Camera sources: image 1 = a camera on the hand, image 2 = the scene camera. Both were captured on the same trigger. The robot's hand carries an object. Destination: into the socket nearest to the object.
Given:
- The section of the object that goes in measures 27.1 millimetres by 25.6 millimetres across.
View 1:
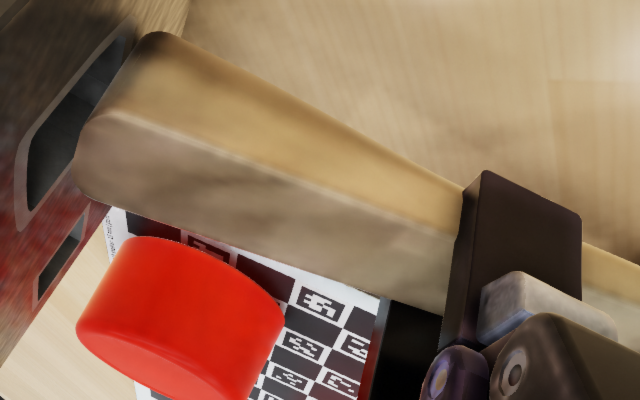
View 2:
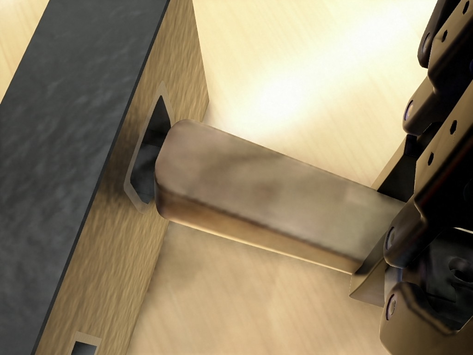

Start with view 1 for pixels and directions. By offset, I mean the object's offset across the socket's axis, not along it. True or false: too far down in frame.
False

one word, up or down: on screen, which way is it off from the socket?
up

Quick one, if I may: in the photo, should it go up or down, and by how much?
Down, 5.8 mm

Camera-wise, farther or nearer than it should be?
Farther

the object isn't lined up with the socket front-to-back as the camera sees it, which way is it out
back, away from the camera

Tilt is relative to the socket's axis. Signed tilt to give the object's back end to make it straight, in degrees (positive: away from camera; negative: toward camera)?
-2.7°

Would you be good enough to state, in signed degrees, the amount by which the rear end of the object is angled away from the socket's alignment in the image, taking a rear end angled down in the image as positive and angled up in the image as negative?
-2.8°

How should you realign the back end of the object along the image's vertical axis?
Tilt it down
